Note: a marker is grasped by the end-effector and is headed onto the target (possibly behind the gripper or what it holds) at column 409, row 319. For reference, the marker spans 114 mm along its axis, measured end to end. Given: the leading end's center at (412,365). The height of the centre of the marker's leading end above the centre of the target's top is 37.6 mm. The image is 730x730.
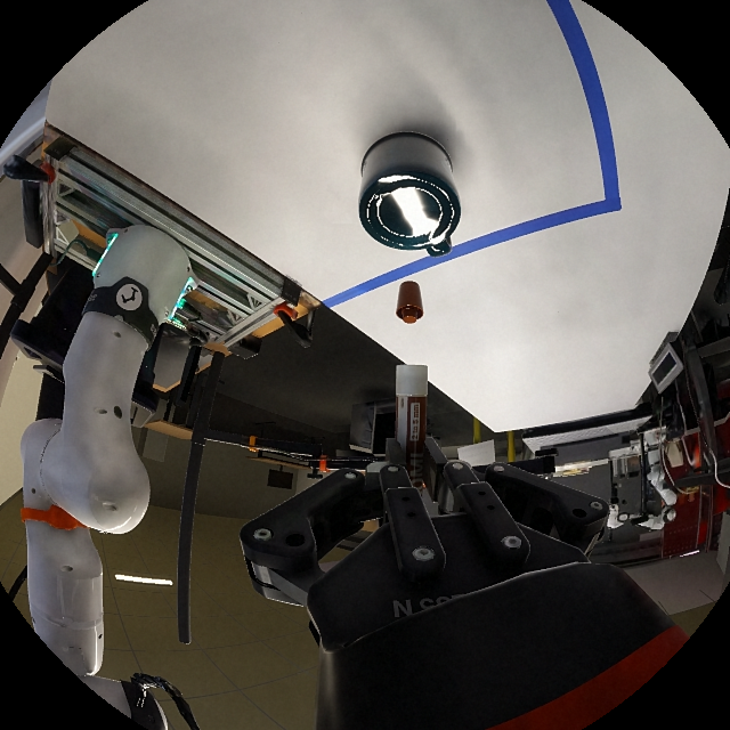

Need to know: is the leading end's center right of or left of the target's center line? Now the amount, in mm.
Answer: 1 mm right

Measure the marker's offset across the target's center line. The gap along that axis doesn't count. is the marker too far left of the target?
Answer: no

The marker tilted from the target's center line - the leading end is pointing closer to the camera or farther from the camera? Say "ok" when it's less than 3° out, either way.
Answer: Closer

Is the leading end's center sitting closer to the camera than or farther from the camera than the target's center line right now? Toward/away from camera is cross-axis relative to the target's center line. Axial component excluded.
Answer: Closer

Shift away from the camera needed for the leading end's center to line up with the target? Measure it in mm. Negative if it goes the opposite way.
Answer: 10

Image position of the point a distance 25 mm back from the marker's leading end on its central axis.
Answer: (411,409)

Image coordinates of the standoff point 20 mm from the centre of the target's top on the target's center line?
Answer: (409,346)

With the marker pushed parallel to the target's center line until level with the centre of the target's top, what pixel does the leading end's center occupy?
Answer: (412,311)

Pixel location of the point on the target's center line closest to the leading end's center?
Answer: (409,372)
